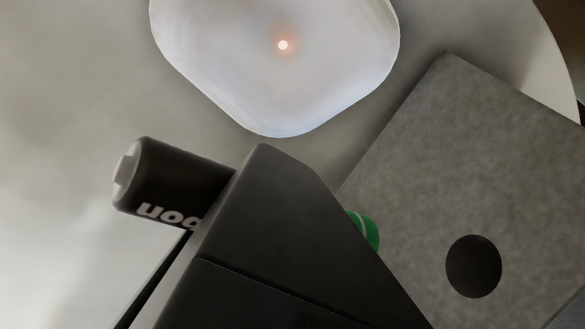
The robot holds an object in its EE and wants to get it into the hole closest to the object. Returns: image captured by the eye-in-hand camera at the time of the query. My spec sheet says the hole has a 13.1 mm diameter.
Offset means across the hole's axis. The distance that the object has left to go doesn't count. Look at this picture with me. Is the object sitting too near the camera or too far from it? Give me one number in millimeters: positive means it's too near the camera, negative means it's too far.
-0.8 mm
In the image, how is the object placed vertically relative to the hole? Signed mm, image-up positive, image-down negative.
-3.4 mm
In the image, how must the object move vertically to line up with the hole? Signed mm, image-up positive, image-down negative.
+3.4 mm
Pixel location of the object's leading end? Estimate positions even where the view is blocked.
[360, 245]
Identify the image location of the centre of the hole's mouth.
[472, 265]
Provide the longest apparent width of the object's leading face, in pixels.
59 px
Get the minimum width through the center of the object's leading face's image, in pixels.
41 px
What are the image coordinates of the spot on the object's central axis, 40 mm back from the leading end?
[149, 178]
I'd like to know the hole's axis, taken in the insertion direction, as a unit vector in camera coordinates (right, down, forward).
[0.79, 0.38, 0.48]
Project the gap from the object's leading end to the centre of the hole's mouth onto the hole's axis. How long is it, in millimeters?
31.8 mm
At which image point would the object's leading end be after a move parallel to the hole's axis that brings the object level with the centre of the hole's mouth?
[465, 280]
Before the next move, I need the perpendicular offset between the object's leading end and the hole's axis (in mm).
3.5 mm
